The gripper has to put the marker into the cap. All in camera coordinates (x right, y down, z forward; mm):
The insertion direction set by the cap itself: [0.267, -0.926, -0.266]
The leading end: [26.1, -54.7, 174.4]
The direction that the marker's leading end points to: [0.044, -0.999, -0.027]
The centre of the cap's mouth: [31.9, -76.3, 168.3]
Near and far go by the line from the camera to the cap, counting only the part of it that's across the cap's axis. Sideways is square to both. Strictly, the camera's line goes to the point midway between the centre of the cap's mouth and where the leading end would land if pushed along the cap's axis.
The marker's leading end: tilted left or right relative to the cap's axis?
Left

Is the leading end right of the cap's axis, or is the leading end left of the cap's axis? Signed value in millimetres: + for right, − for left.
0

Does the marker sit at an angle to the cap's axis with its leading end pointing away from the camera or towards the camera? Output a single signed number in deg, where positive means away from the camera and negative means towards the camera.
+13
